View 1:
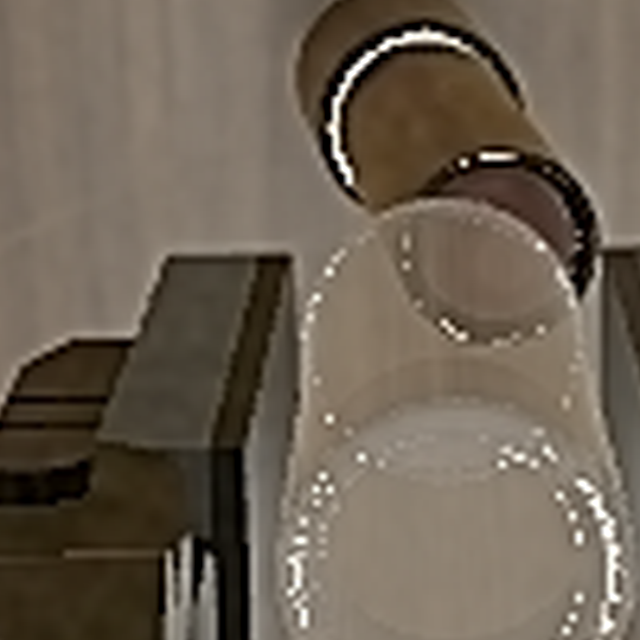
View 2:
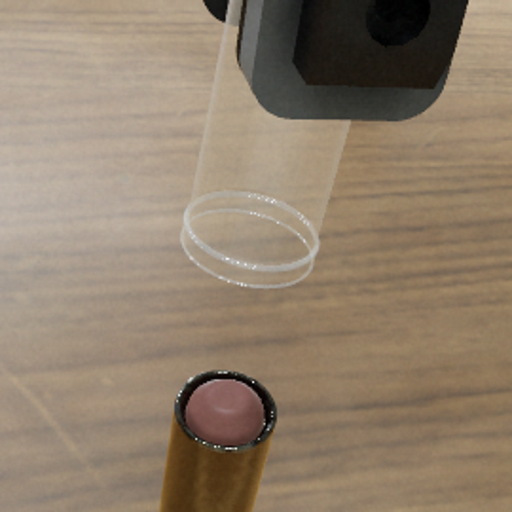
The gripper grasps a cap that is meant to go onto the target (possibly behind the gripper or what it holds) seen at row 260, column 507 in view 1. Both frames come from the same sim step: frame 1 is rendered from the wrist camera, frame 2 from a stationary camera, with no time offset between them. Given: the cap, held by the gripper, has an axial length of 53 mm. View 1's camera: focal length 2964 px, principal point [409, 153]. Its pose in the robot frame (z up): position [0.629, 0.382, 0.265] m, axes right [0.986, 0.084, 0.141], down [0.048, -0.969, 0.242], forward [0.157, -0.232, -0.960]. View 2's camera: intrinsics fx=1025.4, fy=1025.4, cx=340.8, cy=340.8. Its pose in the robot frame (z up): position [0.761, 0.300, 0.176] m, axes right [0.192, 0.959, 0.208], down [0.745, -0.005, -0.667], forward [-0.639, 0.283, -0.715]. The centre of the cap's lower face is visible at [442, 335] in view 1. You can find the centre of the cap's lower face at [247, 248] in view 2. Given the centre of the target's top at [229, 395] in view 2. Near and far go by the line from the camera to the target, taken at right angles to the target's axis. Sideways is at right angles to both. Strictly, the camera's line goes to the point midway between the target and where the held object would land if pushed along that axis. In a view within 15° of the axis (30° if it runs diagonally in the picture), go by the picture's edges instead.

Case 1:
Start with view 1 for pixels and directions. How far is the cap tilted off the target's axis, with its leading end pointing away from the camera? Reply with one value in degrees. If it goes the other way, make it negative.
8

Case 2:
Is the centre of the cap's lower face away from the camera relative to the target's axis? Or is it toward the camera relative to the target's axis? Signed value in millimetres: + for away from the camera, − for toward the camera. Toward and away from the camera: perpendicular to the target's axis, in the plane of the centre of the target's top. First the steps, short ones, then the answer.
View 1: leading end at [442, 335], target at [507, 260]
View 2: leading end at [247, 248], target at [229, 395]
Let g be the gap along the axis, d the offset away from view 1's camera, and s the offset to the right in view 1
s ≈ -6.3 mm
In view 1 it looks 1.9 mm out along the axis: 0.33 g + 0.94 d + 0.04 s = 1.9
In view 2 it looks 19.7 mm out along the axis: 0.64 g - 0.58 d - 0.5 s = 19.7
Solving: g = 21.2 mm, d = -5.2 mm
So: -5.2

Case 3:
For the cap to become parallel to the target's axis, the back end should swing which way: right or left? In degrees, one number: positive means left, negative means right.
-5

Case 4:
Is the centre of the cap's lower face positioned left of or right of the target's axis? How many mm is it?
left, 6.3 mm
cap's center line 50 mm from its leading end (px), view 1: [455, 561]
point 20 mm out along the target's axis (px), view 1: [559, 344]
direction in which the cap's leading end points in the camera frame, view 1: [0.00, -0.16, 0.99]
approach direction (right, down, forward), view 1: [-0.14, -0.24, 0.96]
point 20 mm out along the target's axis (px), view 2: [249, 297]
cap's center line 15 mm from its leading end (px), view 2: [271, 149]
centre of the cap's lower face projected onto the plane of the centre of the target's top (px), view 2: [227, 352]
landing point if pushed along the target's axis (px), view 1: [397, 246]
